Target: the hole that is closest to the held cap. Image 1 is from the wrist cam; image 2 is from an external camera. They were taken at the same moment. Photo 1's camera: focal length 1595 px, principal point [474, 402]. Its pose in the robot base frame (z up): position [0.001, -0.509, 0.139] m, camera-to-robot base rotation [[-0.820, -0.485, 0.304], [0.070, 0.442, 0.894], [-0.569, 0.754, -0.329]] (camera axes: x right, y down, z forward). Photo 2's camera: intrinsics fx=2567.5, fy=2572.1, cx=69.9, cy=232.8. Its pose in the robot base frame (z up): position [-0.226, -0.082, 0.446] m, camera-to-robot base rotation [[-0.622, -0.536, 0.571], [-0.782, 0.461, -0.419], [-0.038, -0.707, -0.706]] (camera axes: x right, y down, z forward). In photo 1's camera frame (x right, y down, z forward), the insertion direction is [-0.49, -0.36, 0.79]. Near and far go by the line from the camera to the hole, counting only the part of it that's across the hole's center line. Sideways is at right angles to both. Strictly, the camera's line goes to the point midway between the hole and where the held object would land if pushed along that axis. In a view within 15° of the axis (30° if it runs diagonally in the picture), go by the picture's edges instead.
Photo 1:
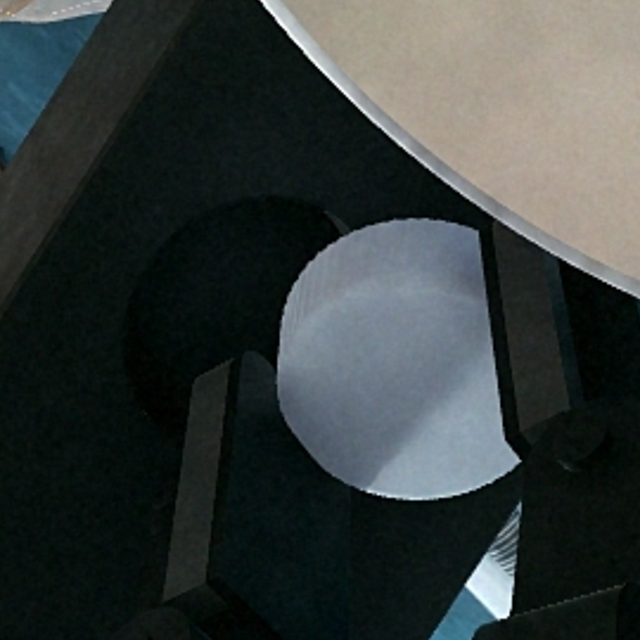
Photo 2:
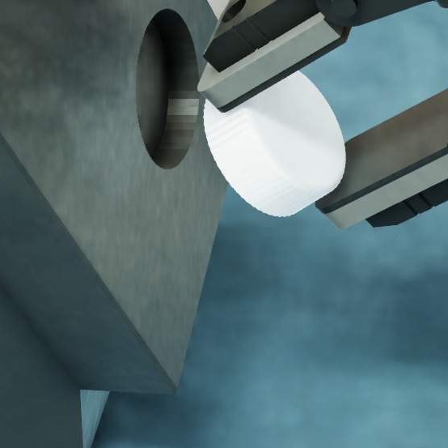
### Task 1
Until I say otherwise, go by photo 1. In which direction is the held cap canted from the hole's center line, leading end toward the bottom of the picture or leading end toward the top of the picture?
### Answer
up
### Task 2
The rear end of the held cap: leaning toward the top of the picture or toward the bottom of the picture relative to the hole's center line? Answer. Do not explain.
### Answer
down
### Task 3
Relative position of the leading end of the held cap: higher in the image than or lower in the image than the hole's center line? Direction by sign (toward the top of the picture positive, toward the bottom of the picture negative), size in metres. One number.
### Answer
0.0112
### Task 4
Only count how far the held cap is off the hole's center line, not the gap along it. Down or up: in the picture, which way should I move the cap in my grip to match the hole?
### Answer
down
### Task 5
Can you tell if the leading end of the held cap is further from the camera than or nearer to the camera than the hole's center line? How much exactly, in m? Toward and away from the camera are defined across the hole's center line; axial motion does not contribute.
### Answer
further, 0.0070 m
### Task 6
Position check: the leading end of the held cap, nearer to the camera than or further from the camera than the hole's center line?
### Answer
further
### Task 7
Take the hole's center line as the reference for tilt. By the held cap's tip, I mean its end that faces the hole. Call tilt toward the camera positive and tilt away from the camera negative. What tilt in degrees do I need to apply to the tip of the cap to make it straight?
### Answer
+12°
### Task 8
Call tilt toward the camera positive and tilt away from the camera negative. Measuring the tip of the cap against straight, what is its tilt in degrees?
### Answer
-12°
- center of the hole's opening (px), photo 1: [256, 329]
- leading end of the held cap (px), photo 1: [418, 336]
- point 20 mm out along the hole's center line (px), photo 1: [324, 387]
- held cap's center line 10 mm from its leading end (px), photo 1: [417, 386]
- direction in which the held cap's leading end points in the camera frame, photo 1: [-0.02, -0.59, 0.81]
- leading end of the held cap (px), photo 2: [256, 148]
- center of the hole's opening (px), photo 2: [168, 89]
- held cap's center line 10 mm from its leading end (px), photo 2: [290, 128]
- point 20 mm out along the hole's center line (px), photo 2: [256, 88]
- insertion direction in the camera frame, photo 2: [-0.90, -0.02, 0.43]
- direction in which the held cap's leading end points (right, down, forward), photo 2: [-0.67, 0.41, 0.61]
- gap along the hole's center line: 0.0183 m
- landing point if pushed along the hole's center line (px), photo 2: [176, 148]
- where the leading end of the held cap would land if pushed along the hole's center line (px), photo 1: [350, 288]
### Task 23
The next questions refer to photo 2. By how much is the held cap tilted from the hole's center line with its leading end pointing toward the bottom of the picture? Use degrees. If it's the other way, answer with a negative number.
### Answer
26
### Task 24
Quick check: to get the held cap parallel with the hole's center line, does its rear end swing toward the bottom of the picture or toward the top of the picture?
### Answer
down
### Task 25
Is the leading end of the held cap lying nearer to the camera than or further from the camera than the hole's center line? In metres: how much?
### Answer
further, 0.0043 m
